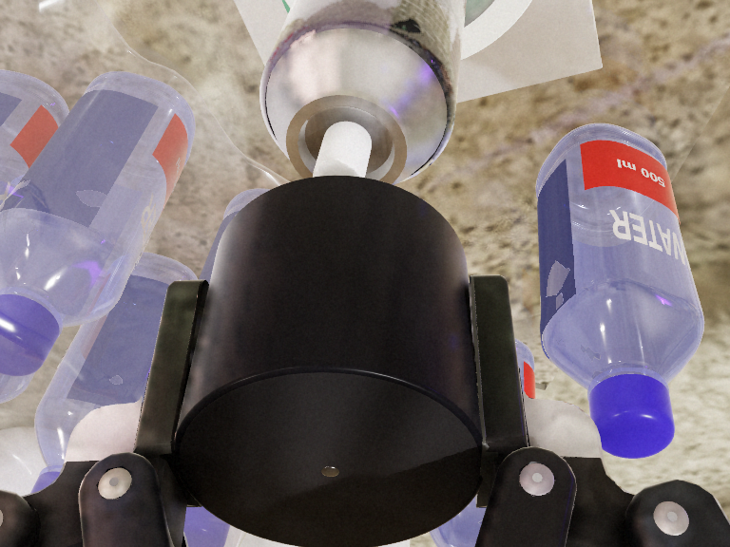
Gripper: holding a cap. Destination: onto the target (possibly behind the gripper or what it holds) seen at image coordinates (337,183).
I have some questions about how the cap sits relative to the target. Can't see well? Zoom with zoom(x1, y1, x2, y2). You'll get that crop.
zoom(150, 150, 520, 520)
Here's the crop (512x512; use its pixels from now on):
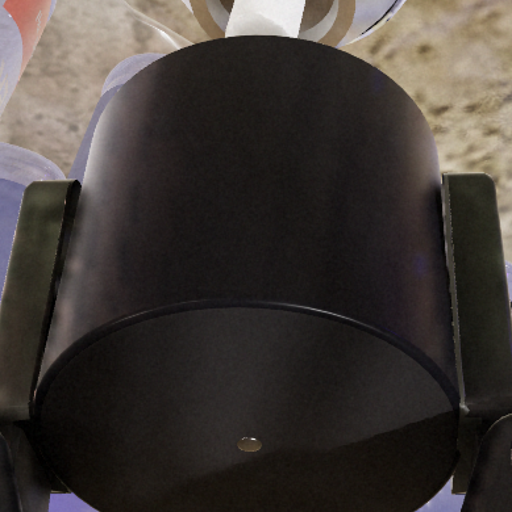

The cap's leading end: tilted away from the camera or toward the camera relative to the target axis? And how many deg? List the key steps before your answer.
Leading end at (264, 174)
30 mm back along its center line: (254, 332)
If it were straight, that would be at (230, 332)
The difference has a component of 4.6 px toward the camera
At about 4.83 px/mm, that's 4.6 / 4.83 = 1.0 mm
Its tail end leans asin(1.0 / 30) = 2° that way, so its leading end points away from the camera
Answer: away, 2°

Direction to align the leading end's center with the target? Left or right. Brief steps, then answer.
Leading end at (264, 174), target at (259, 45)
Gap along the axis ≈ 30.9 mm
Pushed straight on, it lands at (292, 49)
Its miss has a component of 32.8 px right
Scale that way ≈ 5.97 px/mm
Offset = 32.8 / 5.97 = 5.5 mm
Answer: left
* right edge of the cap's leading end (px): (432, 202)
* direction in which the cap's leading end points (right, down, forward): [0.02, -0.67, 0.74]
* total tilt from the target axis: 6°
